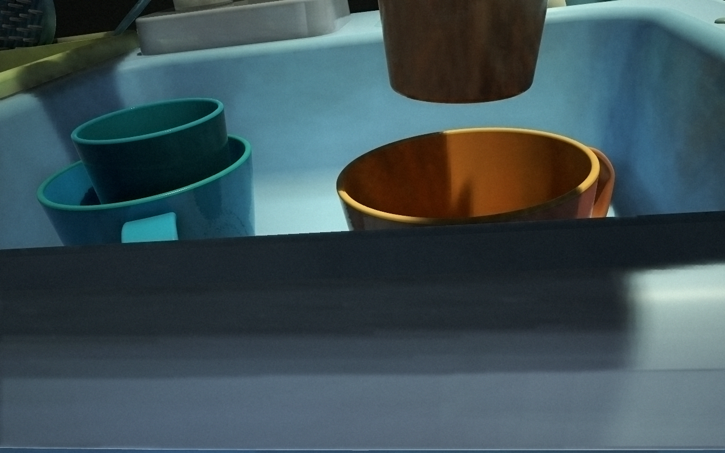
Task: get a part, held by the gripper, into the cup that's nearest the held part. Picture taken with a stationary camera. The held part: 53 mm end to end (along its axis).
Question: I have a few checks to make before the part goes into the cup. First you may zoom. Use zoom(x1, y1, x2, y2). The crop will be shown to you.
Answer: zoom(220, 0, 650, 430)
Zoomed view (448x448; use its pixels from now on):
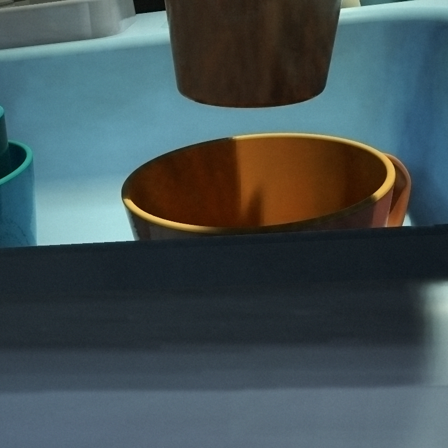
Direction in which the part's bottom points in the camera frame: [0.05, 0.89, 0.45]
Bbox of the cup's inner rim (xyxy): [128, 134, 386, 227]
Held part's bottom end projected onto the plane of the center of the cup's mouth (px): (255, 172)
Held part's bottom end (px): (250, 89)

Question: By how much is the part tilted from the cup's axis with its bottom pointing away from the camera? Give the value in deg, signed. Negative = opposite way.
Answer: 1
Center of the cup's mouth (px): (252, 173)

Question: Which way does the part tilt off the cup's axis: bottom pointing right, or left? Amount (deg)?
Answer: Left, 5°

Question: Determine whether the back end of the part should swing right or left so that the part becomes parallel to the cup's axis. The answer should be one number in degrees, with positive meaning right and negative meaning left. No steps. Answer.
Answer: -5

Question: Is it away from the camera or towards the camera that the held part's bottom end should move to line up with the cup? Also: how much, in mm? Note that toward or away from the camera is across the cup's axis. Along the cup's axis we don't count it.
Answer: Towards, 0.5 mm

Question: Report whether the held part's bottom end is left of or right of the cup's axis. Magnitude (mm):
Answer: Right, 0.6 mm
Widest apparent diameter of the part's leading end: 148 px
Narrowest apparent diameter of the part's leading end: 37 px
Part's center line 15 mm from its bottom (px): (251, 13)
